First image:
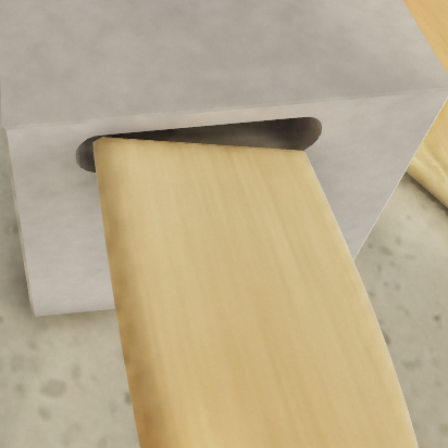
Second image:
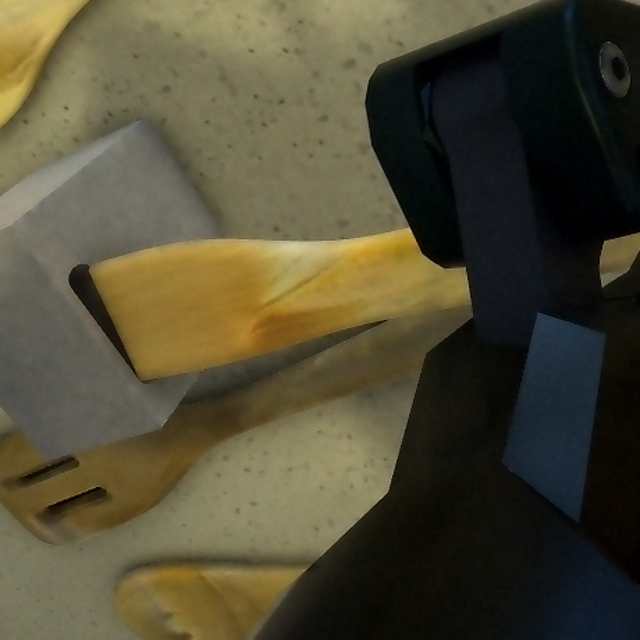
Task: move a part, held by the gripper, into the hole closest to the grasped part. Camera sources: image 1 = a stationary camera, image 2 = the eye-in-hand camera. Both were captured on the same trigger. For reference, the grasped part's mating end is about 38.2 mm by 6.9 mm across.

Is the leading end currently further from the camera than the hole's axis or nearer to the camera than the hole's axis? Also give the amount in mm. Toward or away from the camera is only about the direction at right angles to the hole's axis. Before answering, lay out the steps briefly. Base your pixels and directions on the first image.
The first image: leading end at (200, 148), hole at (198, 145)
The second image: leading end at (117, 323), hole at (116, 324)
Let g be the gap along the axis, d the offset away from the first image's camera, and s the offset to the right in the first image
s ≈ 0.2 mm
In the first image it looks 0.6 mm out along the axis: 0.84 g + 0.54 d = 0.6
In the second image it looks -0.2 mm across the axis (down is positive): -0.59 d - 0.81 s = -0.2
Solving: g = 0.7 mm, d = 0.1 mm
So: Further, 0.1 mm
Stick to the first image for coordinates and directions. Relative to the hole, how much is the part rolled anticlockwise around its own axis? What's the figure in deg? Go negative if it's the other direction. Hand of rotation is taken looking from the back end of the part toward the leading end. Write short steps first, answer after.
Across its leading end, its midline runs from (93, 141) to (302, 155)
Matched to the hole, that would run from (90, 159) to (309, 138)
So it's rolled about 13° clockwise
So: -13
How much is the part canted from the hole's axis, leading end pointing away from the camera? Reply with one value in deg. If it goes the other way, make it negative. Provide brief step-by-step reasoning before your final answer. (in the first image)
Leading end at (200, 148)
30 mm back along its center line: (252, 309)
If it were straight, that would be at (247, 325)
The difference has a component of 11.7 px nearer to the camera
At about 2.66 px/mm, that's 11.7 / 2.66 = 4.4 mm
Its back end leans asin(4.4 / 30) = 8° that way, so its leading end points further from the camera
So: +8
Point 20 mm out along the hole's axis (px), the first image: (227, 254)
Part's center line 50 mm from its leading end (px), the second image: (236, 292)
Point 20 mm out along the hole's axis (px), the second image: (166, 306)
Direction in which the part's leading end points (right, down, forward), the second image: [-0.83, 0.22, 0.52]
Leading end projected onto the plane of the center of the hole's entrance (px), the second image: (116, 323)
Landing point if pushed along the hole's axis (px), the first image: (199, 145)
